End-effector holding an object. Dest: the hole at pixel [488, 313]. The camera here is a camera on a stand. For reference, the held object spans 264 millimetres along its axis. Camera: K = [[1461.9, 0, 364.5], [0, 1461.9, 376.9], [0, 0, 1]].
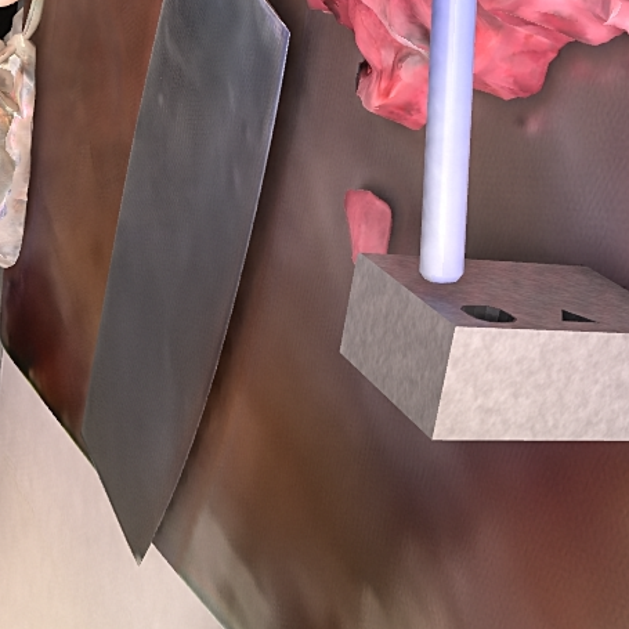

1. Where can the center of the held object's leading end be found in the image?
[441, 279]
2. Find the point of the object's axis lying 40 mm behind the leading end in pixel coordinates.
[452, 41]
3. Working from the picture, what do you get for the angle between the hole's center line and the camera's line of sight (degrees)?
74°
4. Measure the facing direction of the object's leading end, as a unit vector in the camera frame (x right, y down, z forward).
[-0.03, 0.97, 0.26]
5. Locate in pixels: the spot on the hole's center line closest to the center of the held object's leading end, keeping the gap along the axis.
[492, 297]
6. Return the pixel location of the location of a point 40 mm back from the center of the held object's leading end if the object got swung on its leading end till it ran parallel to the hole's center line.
[487, 46]
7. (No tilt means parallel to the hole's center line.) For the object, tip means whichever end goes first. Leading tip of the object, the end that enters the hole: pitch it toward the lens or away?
Away
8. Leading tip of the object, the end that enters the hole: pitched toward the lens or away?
Toward the lens
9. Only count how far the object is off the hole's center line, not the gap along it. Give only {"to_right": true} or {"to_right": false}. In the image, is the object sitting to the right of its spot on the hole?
{"to_right": false}
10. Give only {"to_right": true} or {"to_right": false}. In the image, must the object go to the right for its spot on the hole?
{"to_right": true}
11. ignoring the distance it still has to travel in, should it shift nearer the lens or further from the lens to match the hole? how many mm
nearer the lens, 4.6 mm
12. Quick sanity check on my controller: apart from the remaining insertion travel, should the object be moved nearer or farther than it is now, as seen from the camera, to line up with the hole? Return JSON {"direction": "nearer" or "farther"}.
{"direction": "nearer"}
